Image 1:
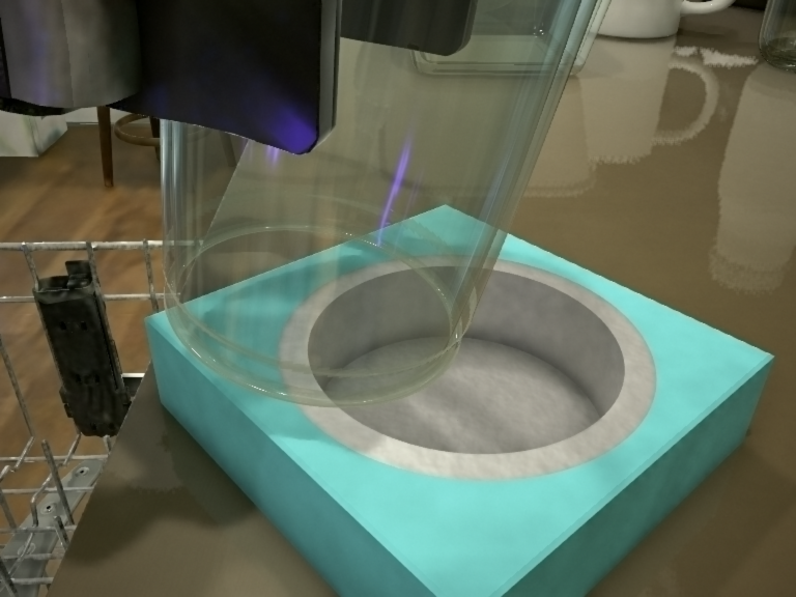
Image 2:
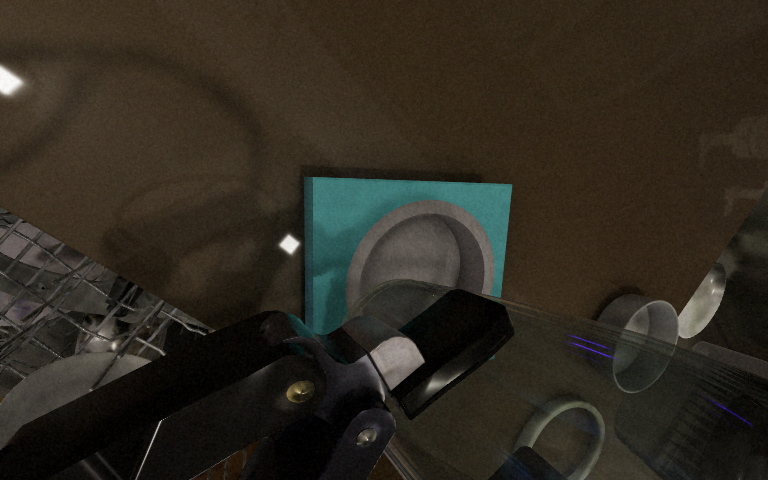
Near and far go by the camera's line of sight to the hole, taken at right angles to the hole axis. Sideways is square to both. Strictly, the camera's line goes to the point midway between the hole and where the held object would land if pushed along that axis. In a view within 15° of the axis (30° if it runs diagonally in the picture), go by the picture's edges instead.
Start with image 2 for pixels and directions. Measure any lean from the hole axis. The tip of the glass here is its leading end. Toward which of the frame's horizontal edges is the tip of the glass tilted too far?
Toward the bottom edge
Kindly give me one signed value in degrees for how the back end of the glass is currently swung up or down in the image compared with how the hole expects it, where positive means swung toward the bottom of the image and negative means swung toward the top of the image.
-11.3°
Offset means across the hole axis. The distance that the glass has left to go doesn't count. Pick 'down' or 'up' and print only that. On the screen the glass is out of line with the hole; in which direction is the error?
down
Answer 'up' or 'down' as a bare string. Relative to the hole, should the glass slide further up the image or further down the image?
up
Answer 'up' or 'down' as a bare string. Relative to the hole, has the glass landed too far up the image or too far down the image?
down
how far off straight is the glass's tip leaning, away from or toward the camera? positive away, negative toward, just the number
-3.2°
